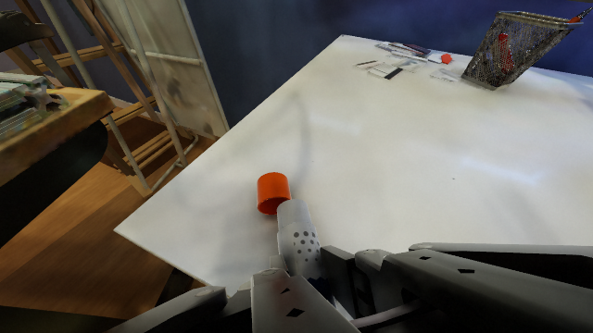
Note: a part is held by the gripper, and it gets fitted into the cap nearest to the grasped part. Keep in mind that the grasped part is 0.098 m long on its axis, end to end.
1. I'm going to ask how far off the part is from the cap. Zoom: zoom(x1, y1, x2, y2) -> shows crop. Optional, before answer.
zoom(230, 170, 370, 310)
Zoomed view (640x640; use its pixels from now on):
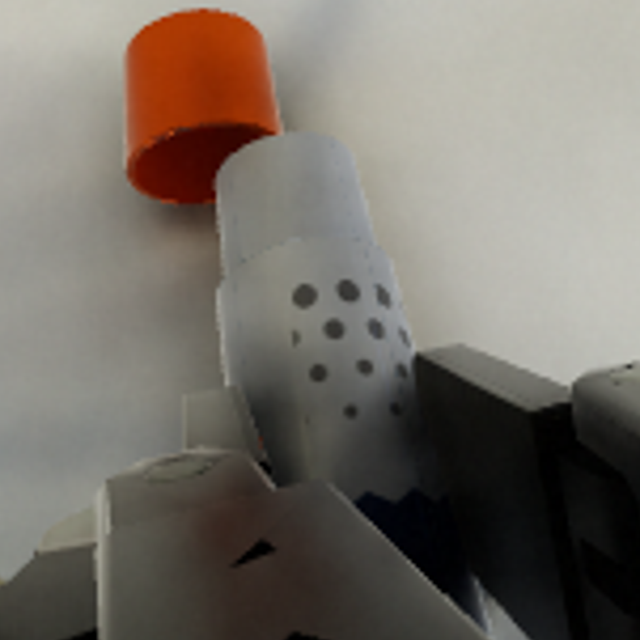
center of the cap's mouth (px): (207, 166)
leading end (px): (286, 176)
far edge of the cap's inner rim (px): (214, 200)
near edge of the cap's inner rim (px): (199, 127)
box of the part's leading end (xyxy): [215, 132, 354, 217]
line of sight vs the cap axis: 60 degrees
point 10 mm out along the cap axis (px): (213, 221)
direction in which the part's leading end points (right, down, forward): [-0.17, -0.66, 0.73]
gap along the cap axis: 4.8 mm
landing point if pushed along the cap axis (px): (281, 151)
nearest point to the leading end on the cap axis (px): (210, 191)

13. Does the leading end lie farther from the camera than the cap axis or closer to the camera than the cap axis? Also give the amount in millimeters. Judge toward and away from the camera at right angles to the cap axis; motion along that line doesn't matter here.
1.0 mm closer

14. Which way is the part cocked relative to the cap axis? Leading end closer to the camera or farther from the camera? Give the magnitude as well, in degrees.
6 degrees farther

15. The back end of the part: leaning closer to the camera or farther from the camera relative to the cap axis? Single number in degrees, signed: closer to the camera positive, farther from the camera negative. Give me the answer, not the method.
6

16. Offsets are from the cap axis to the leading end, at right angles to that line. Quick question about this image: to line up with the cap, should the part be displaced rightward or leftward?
It should be displaced leftward.

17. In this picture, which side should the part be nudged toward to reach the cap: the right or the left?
It should be nudged toward the left.
